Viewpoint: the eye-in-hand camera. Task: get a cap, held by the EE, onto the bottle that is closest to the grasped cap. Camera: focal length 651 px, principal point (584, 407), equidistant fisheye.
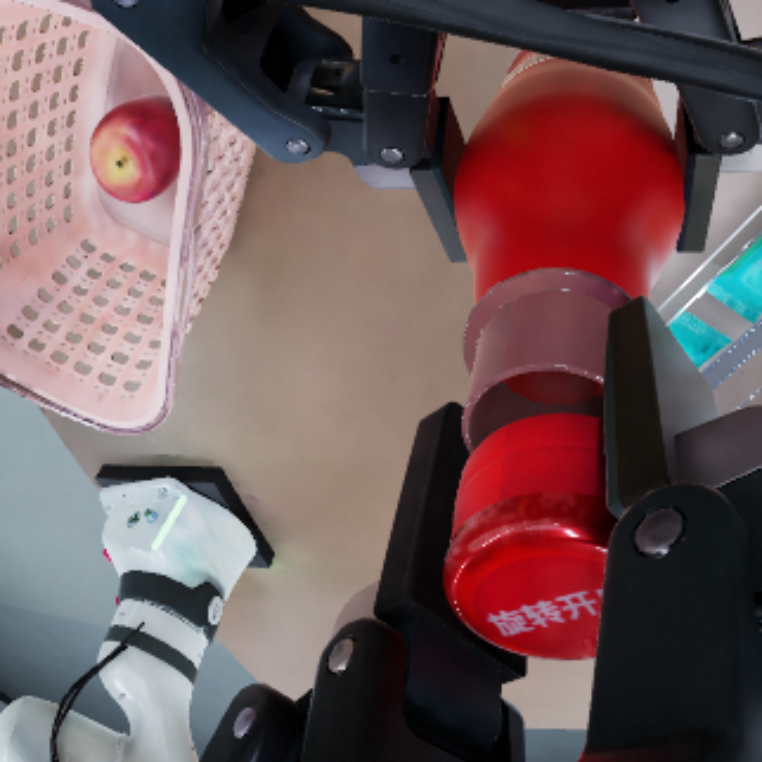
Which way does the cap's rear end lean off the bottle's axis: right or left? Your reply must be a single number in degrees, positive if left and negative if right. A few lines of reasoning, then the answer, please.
Leading end at (565, 492)
10 mm back along its center line: (562, 549)
If it were straight, that would be at (562, 553)
The difference has a component of 0.2 px right
At about 8.04 px/mm, that's 0.2 / 8.04 = 0.0 mm
Its rear end leans asin(0.0 / 10) = 0° that way
=> 0
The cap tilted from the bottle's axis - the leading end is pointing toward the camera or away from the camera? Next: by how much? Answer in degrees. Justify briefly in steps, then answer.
Leading end at (565, 492)
10 mm back along its center line: (562, 549)
If it were straight, that would be at (562, 553)
The difference has a component of 3.7 px toward the camera
At about 4.57 px/mm, that's 3.7 / 4.57 = 0.8 mm
Its rear end leans asin(0.8 / 10) = 5° that way, so its leading end points away from the camera
=> Away, 5 deg
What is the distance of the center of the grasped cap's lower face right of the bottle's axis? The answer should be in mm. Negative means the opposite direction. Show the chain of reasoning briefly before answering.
Leading end at (565, 492), bottle at (551, 436)
Gap along the axis ≈ 2.9 mm
Pushed straight on, it lands at (565, 476)
Its miss has a component of 17.0 px right
Scale that way ≈ 7.48 px/mm
Offset = 17.0 / 7.48 = 2.3 mm
=> 2.3
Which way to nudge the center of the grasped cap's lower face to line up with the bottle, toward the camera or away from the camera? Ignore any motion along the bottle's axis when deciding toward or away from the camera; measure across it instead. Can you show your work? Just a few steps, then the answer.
Leading end at (565, 492), bottle at (551, 436)
Gap along the axis ≈ 2.9 mm
Pushed straight on, it lands at (565, 476)
Its miss has a component of 39.0 px away from the camera
Scale that way ≈ 5.12 px/mm
Offset = 39.0 / 5.12 = 7.6 mm
=> Toward
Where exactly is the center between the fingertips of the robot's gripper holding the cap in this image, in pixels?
(562, 407)
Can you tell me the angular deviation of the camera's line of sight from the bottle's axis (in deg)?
45 deg
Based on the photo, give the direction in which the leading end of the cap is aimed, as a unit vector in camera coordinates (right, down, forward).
[0.01, -0.61, 0.79]
